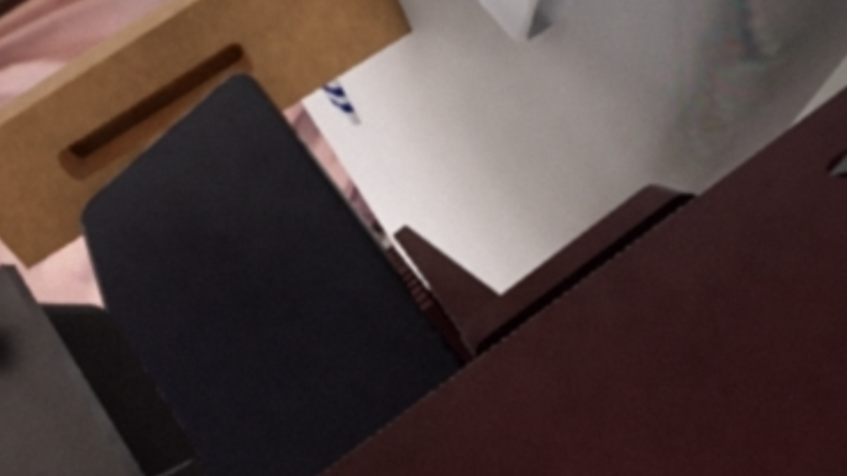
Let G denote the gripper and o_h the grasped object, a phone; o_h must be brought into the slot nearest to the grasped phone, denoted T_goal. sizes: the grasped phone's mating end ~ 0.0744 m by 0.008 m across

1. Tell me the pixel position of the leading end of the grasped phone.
(162, 143)

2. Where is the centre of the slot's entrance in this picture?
(155, 113)

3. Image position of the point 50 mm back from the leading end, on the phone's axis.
(209, 239)

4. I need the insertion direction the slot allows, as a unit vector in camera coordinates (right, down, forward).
[-0.21, -0.44, 0.88]

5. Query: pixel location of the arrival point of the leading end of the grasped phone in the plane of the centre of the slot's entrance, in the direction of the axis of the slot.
(156, 112)

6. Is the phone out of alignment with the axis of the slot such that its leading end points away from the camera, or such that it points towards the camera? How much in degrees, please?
Towards, 14°

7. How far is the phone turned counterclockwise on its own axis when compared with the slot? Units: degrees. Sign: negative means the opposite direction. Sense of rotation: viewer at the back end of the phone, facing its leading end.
10

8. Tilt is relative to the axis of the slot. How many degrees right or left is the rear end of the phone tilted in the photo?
9° right.

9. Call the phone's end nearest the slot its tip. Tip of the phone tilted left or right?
Left

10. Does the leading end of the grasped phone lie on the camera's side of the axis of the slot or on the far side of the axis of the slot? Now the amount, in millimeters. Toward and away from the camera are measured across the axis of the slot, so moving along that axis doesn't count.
0 mm
